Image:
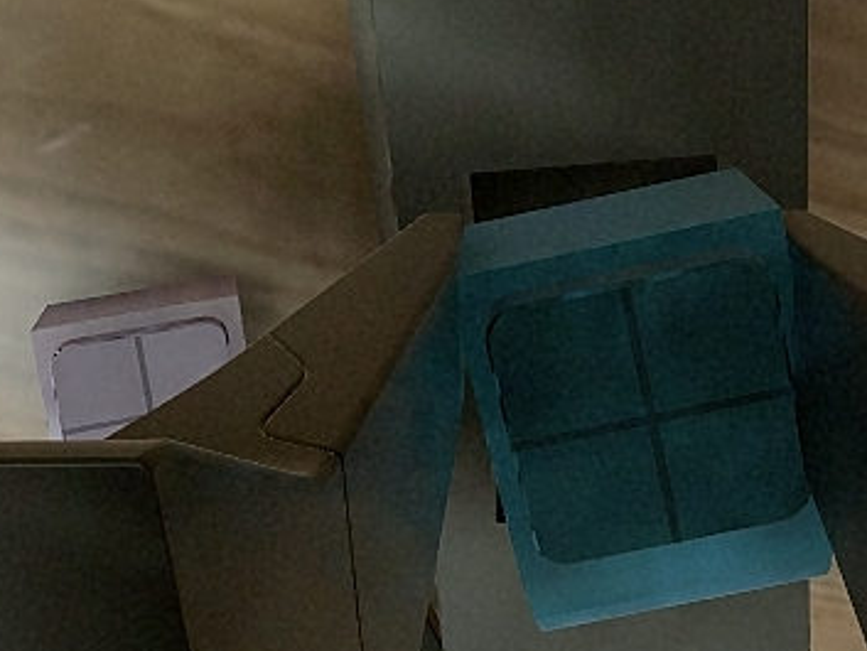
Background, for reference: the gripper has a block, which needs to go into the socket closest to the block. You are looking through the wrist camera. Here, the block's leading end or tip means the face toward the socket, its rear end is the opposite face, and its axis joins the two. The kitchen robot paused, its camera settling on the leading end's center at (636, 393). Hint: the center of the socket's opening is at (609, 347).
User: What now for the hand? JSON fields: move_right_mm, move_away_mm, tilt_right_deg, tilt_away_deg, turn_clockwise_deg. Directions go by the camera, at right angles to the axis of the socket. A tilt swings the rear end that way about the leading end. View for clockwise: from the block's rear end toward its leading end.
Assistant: {"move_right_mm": -1.9, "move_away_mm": 2.9, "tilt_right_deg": -1, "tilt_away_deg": 2, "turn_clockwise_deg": 8}

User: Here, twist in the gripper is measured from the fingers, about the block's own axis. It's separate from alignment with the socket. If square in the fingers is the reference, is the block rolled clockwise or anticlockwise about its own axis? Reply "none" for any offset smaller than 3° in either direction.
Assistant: anticlockwise

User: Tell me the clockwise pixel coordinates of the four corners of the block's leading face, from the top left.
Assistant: (455, 227), (736, 166), (803, 547), (545, 598)

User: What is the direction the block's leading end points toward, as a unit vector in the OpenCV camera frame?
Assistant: [-0.01, -0.24, 0.97]

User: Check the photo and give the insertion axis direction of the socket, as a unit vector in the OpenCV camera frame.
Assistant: [0.00, -0.27, 0.96]

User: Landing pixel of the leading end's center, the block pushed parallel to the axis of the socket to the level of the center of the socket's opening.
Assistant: (618, 325)

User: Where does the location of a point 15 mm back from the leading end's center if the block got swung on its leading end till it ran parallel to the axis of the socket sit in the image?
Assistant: (652, 457)
